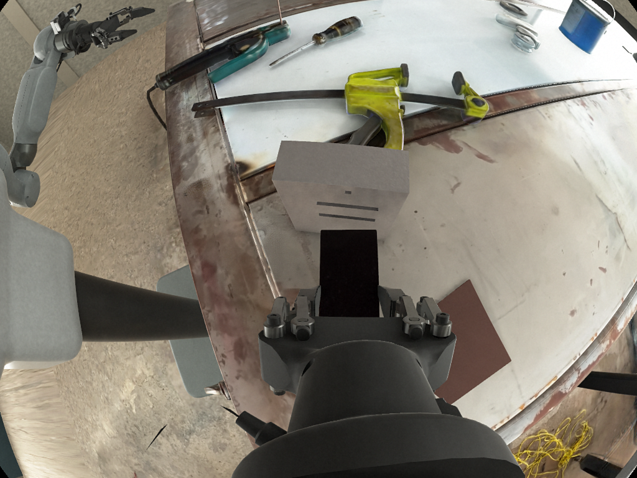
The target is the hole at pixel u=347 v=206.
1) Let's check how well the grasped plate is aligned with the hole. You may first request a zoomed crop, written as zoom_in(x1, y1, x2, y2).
zoom_in(270, 160, 450, 340)
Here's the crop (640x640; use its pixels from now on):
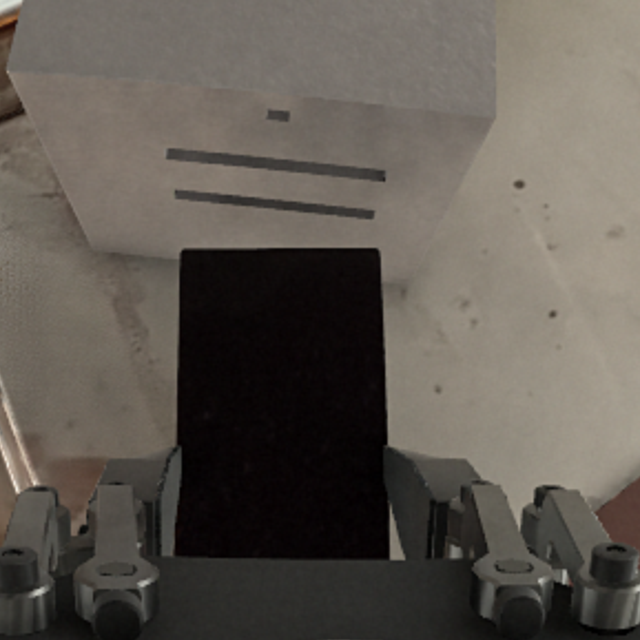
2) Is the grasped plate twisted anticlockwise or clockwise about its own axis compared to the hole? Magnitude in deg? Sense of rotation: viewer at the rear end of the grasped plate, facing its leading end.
0°
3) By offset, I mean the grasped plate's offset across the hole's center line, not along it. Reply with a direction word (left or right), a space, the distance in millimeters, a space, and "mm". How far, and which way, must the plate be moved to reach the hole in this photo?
left 3.5 mm
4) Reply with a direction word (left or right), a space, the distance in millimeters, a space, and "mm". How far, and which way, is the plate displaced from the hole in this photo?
right 3.5 mm
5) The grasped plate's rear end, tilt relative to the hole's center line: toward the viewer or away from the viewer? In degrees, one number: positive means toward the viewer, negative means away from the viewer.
1
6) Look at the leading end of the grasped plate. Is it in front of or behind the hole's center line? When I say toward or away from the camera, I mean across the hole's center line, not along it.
behind
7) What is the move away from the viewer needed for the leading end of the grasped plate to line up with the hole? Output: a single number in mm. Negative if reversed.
-16.3
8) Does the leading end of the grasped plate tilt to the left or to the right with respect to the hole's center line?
left
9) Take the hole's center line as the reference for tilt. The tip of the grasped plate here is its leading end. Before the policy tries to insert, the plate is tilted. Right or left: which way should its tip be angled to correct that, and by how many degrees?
Right, 7 degrees
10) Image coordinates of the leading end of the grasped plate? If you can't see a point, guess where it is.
[280, 249]
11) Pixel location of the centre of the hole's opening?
[275, 164]
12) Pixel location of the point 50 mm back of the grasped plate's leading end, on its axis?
[282, 443]
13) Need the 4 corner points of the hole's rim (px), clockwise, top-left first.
[162, 147], [389, 170], [385, 182], [165, 159]
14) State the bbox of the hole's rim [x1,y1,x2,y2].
[162, 147, 389, 182]
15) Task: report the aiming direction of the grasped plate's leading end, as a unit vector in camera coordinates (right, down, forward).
[0.02, -0.95, 0.31]
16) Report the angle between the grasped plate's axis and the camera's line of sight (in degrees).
70°
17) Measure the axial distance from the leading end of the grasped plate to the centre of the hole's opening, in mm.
16.4 mm
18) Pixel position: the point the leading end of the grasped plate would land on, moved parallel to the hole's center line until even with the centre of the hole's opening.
[286, 191]
